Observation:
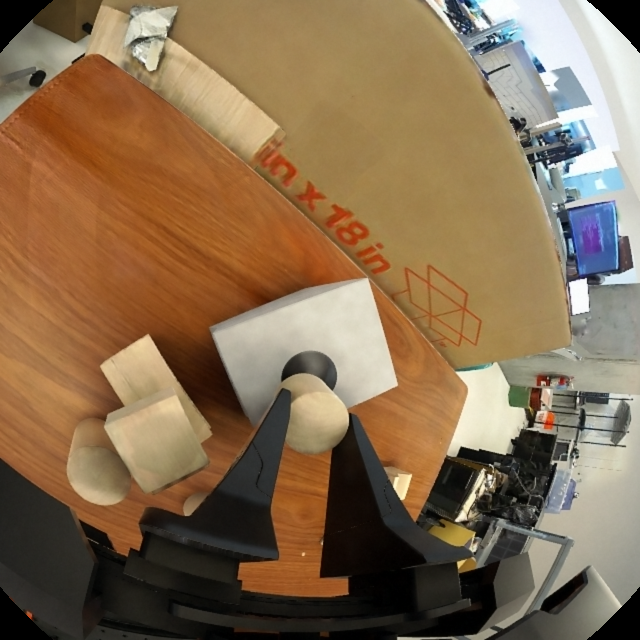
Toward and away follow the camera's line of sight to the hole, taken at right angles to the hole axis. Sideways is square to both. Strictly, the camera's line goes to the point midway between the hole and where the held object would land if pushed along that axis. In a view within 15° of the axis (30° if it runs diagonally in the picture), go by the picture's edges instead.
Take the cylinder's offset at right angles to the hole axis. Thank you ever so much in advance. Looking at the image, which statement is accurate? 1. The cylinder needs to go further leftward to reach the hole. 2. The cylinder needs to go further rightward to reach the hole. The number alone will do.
2

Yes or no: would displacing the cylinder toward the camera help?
Yes

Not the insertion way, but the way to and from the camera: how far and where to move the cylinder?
5.3 mm closer to the camera

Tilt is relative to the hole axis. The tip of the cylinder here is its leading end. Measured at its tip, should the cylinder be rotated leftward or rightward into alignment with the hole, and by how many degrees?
Rightward, 2°
